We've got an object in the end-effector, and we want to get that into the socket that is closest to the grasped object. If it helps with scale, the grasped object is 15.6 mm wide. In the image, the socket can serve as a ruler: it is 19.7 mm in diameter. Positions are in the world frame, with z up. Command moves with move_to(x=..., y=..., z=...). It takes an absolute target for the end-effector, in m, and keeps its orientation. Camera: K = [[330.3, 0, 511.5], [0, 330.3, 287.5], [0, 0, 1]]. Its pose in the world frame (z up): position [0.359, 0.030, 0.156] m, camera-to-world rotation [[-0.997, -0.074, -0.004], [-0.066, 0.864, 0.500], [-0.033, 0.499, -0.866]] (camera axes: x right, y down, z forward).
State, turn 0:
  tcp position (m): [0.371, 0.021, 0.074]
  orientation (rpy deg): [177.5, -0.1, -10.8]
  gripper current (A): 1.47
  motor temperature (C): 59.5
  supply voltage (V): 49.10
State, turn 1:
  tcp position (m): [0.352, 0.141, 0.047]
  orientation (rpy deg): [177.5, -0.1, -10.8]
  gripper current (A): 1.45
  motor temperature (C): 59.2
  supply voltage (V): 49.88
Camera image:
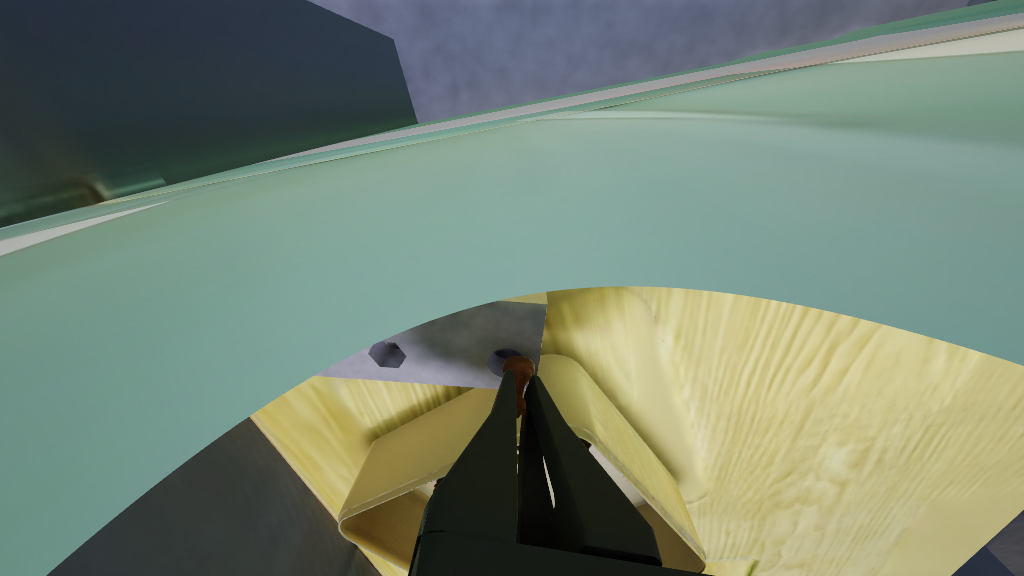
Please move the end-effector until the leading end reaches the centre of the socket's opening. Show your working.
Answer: Now at [0.352, 0.141, 0.047]
Move by [0.006, 0.004, -0.005]
x: 0.352 + 0.006 = 0.358
y: 0.141 + 0.004 = 0.145
z: 0.047 - 0.005 = 0.042
So: move_to(x=0.358, y=0.145, z=0.042)
